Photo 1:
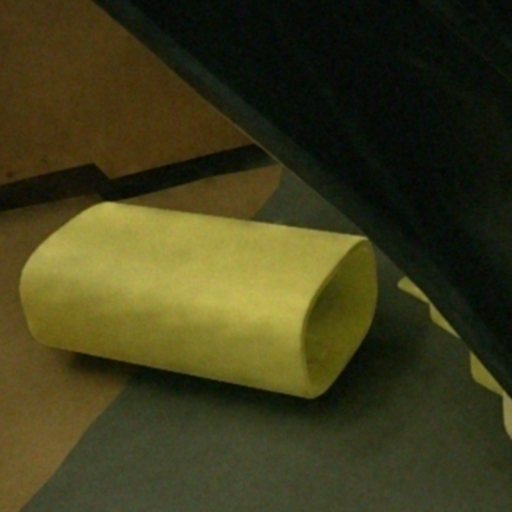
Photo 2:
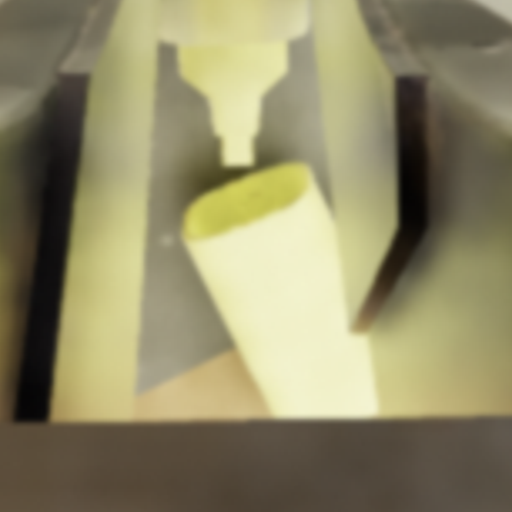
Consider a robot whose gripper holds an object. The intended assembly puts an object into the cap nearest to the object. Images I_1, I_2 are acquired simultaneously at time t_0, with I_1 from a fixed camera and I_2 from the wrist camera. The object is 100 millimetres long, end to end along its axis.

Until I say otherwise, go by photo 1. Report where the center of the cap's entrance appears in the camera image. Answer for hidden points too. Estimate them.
(341, 315)

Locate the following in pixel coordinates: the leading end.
(411, 277)

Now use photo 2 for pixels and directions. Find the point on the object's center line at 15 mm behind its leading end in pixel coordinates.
(233, 74)

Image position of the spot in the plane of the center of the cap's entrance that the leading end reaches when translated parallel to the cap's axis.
(267, 225)

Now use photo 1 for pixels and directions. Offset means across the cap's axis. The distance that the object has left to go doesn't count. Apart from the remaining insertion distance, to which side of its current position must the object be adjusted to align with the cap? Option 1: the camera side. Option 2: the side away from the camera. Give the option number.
2

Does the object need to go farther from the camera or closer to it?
Farther from the camera, by 9.1 mm.

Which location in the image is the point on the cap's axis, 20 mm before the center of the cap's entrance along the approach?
(488, 340)

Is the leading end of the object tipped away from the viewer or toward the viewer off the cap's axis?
away

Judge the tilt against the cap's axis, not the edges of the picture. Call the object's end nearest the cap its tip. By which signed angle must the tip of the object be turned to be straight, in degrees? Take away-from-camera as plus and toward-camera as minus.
-17°

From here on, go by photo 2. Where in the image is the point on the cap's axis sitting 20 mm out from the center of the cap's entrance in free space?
(196, 99)

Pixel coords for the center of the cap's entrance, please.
(245, 200)

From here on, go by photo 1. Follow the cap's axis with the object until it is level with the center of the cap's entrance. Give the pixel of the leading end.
(321, 263)

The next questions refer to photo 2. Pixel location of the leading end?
(238, 163)

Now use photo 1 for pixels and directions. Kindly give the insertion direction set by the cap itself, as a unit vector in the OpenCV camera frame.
[-0.95, -0.14, 0.28]

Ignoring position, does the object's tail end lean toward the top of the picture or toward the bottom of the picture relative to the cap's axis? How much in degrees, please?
13° down

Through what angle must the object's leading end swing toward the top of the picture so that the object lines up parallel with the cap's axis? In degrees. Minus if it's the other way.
-13

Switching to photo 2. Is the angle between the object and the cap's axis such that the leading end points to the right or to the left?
left

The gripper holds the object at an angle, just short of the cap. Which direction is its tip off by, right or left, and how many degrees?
Left, 21 degrees
